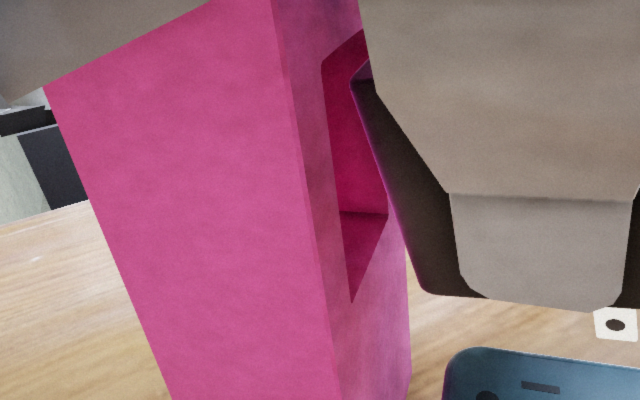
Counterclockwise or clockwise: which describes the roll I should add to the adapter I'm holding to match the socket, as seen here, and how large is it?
Clockwise, 6°.
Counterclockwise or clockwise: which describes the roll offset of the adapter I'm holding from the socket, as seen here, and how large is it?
Counterclockwise, 6°.
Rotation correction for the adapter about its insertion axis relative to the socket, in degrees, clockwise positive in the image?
+6
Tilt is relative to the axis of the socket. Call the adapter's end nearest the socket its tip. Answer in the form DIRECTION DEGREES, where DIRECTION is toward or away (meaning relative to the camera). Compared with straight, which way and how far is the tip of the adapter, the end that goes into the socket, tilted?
away 13
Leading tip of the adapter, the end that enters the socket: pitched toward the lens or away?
Away
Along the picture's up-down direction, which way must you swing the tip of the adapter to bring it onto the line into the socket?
Upward
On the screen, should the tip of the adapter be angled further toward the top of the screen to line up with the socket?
Yes
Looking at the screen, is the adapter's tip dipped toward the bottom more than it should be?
Yes
